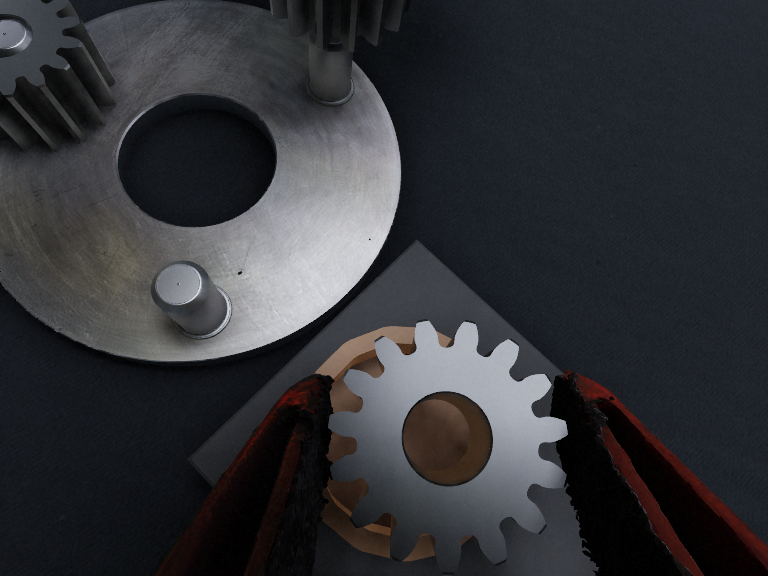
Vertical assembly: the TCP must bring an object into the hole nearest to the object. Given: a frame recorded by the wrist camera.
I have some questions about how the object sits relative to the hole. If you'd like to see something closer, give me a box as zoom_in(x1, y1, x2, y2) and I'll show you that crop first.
zoom_in(150, 146, 580, 576)
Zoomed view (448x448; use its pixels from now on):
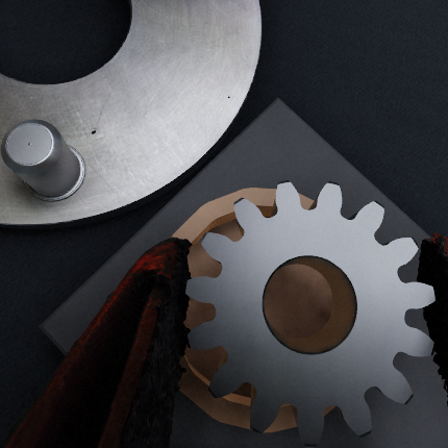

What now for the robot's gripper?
Tilt the object's tail end 8° to the right and 3° toward the top of the picture, pivoting on its leading end. Move the object 0.35 cm to the left. Then guide it straight in.

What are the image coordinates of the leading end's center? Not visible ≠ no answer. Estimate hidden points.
[297, 300]

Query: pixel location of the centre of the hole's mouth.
[268, 300]

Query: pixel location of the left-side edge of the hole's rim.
[170, 300]

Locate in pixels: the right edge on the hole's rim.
[362, 301]

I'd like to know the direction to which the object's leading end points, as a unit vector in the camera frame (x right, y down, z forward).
[0.02, 0.27, 0.96]

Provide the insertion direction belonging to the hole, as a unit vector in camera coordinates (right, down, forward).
[-0.12, 0.31, 0.94]

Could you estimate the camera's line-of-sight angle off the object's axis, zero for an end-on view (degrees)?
5°

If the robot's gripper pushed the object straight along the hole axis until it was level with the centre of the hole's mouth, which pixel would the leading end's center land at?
[283, 301]

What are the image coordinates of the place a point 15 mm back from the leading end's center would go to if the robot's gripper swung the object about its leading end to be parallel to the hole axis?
[315, 298]
